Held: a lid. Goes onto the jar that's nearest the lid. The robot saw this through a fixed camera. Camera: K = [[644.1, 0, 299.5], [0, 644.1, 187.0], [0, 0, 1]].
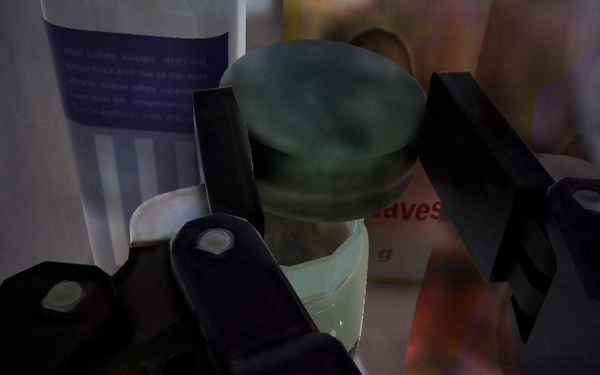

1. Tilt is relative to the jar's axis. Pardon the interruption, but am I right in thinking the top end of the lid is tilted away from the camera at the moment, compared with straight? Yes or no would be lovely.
Yes

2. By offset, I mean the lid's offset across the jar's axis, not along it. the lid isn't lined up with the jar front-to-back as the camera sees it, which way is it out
back, away from the camera

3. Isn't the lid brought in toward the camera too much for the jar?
No

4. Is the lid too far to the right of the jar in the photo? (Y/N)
Y

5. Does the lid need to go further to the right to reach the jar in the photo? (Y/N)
N

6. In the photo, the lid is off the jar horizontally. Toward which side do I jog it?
The left side
